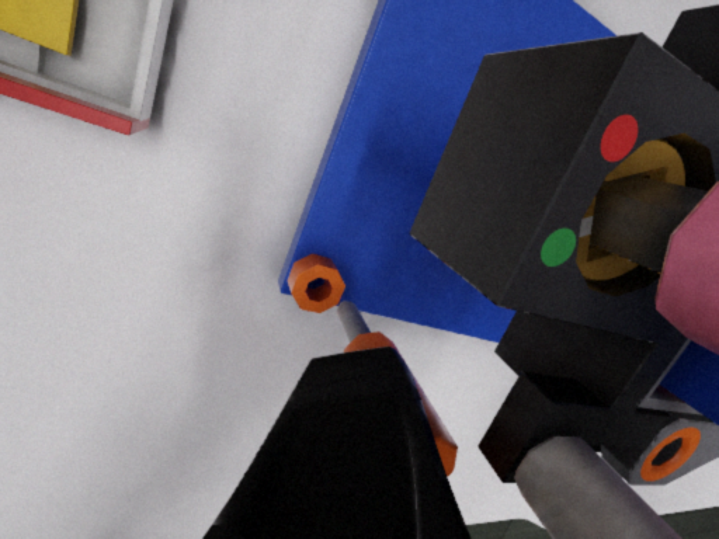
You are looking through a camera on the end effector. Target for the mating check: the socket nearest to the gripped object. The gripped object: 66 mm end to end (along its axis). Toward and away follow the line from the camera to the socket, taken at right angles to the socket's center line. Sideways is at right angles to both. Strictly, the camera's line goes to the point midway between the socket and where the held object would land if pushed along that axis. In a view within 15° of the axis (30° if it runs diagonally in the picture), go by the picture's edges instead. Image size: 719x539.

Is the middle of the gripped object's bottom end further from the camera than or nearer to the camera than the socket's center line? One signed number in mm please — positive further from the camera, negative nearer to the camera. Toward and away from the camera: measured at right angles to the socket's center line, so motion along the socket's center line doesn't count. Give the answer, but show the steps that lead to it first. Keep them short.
Leading end at [344, 305], socket at [319, 289]
Gap along the axis ≈ 21.6 mm
Pushed straight in, it lands at [330, 278]
Its miss has a component of 5.6 px nearer to the camera
Scale that way ≈ 2.26 px/mm
Offset = 5.6 / 2.26 = 2.5 mm
Answer: -2.5

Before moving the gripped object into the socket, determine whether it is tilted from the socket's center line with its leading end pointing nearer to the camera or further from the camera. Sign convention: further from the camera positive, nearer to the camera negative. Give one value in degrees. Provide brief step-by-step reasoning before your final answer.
Leading end at [344, 305]
20 mm back along its center line: [360, 337]
If it were straight, that would be at [361, 337]
The difference has a component of 0.7 px nearer to the camera
At about 2.72 px/mm, that's 0.7 / 2.72 = 0.3 mm
Its tail end leans asin(0.3 / 20) = 1° that way, so its leading end points further from the camera
Answer: 1

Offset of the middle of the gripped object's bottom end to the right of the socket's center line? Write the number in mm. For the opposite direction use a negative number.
5.8
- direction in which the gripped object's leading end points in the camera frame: [-0.27, -0.39, 0.88]
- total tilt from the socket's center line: 1°
